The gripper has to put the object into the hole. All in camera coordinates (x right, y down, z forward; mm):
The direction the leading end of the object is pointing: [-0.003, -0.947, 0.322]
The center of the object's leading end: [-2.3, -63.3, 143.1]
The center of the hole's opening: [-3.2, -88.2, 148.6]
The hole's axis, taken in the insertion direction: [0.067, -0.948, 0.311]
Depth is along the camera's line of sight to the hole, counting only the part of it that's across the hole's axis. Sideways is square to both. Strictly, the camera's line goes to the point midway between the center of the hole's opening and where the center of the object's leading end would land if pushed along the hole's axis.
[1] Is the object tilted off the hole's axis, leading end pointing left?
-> Yes
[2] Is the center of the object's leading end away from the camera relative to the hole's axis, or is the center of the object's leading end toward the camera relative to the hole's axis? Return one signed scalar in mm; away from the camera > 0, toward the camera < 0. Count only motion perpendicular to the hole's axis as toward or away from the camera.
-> 2.3
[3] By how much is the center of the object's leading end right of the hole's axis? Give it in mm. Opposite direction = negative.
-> 2.9
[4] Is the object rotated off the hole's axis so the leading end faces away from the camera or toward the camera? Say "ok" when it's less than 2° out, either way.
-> ok
